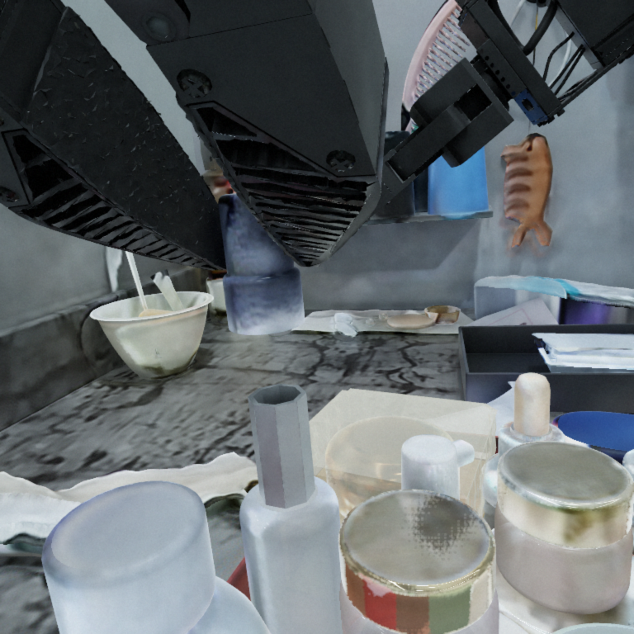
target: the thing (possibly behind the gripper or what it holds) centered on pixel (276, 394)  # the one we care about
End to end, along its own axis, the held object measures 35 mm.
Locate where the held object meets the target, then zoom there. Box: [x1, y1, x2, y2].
[80, 190, 380, 490]
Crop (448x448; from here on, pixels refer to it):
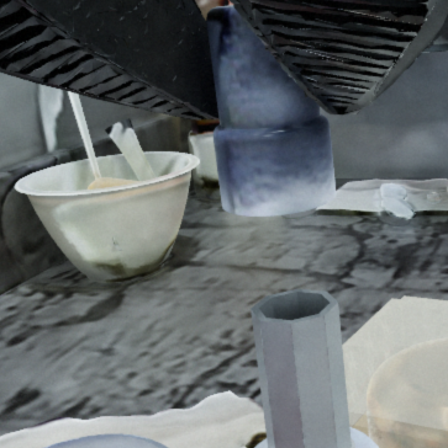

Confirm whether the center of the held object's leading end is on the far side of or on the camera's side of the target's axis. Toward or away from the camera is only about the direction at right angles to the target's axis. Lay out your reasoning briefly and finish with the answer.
Leading end at (279, 199), target at (294, 305)
Gap along the axis ≈ 19.9 mm
Pushed straight on, it lands at (290, 299)
Its miss has a component of 6.5 px away from the camera
Scale that way ≈ 2.02 px/mm
Offset = 6.5 / 2.02 = 3.2 mm
Answer: far side

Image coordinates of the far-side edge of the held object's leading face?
(278, 185)

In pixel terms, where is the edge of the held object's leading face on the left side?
(222, 205)

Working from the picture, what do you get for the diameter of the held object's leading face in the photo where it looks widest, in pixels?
114

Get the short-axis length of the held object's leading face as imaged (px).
30

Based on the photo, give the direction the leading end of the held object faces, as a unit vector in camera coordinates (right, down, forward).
[0.08, 0.96, 0.26]

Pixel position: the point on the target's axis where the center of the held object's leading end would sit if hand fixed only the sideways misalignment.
(283, 203)
